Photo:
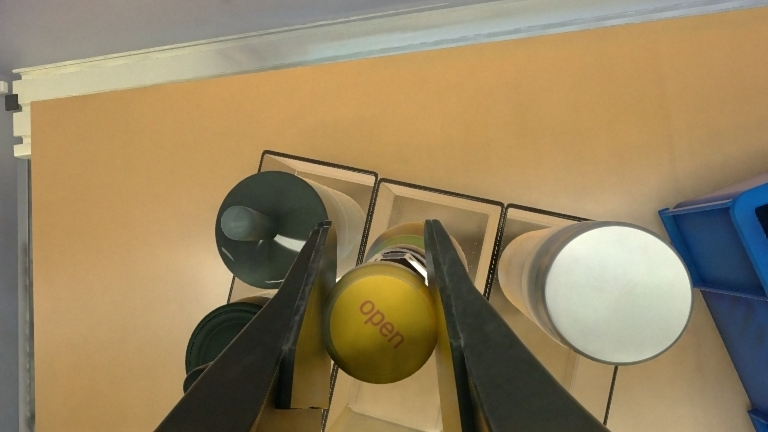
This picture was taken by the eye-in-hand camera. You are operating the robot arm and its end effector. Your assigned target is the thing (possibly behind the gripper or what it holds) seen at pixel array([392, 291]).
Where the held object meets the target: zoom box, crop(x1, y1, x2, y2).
crop(270, 220, 440, 390)
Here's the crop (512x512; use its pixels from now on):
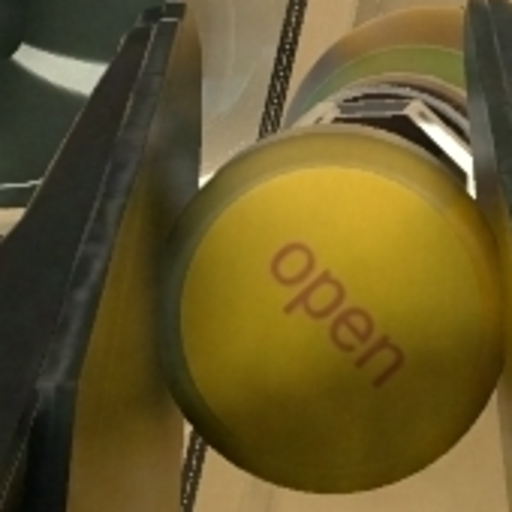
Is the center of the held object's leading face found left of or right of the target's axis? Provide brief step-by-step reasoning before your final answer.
Leading end at (334, 288), target at (369, 216)
Gap along the axis ≈ 14.8 mm
Pushed straight on, it lands at (354, 268)
Its miss has a component of 15.4 px left
Scale that way ≈ 9.03 px/mm
Offset = 15.4 / 9.03 = 1.7 mm
=> Left
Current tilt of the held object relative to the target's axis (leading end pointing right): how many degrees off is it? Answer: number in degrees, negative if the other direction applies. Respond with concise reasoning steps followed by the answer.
Leading end at (334, 288)
10 mm back along its center line: (331, 310)
If it were straight, that would be at (317, 304)
The difference has a component of 13.5 px right
At about 10.79 px/mm, that's 13.5 / 10.79 = 1.3 mm
Its tail end leans asin(1.3 / 10) = 7° that way, so its leading end points left
=> -7
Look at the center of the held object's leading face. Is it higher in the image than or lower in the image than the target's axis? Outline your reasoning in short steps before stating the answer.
Leading end at (334, 288), target at (369, 216)
Gap along the axis ≈ 14.8 mm
Pushed straight on, it lands at (354, 268)
Its miss has a component of 51.6 px down in the image
Scale that way ≈ 9.2 px/mm
Offset = 51.6 / 9.2 = 5.6 mm
=> Lower
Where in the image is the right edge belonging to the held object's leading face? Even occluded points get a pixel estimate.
(500, 287)
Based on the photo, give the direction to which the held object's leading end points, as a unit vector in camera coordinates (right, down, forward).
[0.02, 0.02, 1.00]
